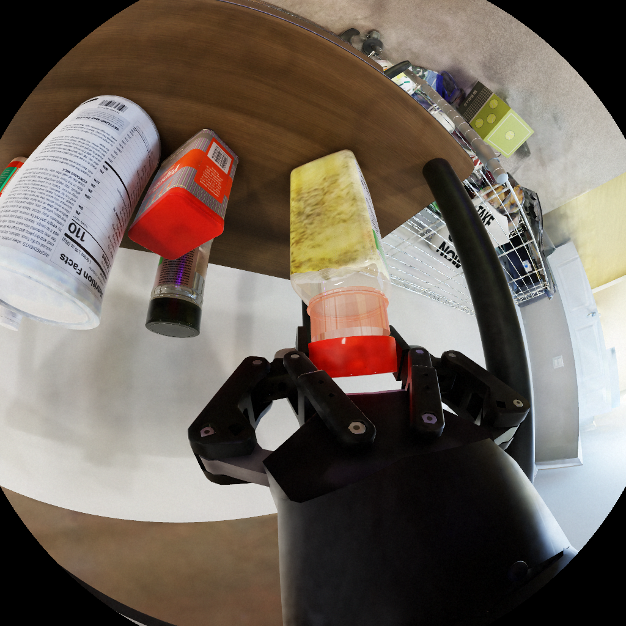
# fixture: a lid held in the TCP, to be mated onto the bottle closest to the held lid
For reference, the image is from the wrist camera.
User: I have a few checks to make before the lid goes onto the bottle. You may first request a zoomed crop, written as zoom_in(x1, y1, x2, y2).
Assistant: zoom_in(260, 250, 420, 410)
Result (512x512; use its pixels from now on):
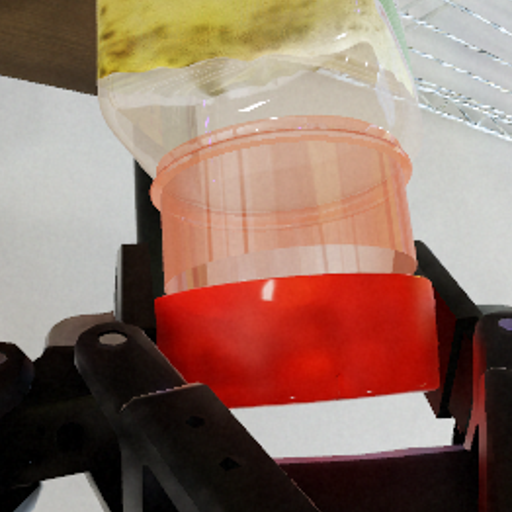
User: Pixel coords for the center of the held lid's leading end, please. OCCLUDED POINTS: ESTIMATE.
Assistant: (288, 298)
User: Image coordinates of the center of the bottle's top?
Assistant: (282, 192)
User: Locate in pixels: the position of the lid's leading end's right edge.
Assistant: (429, 285)
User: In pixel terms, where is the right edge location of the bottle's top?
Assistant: (413, 178)
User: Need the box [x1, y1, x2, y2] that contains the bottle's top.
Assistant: [151, 136, 413, 233]
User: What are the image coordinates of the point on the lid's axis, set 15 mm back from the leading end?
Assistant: (294, 376)
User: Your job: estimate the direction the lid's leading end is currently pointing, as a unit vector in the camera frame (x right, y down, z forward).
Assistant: [-0.05, -0.96, 0.26]
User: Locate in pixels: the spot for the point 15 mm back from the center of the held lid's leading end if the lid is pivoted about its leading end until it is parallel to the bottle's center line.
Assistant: (295, 376)
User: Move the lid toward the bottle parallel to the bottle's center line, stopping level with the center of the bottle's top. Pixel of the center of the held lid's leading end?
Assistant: (278, 196)
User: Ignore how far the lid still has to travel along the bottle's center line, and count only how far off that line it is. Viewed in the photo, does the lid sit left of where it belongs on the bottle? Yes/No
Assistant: Yes
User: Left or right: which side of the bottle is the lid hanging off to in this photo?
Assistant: left
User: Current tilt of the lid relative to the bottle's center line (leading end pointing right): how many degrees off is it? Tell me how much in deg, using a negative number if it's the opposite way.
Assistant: 1
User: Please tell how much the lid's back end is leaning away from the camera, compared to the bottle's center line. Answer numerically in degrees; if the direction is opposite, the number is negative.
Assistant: 5
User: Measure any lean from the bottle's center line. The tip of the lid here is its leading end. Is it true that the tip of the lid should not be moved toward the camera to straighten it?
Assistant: Yes
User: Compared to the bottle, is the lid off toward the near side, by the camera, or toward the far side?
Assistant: Toward the far side, 2 mm.
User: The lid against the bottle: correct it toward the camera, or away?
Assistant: toward the camera
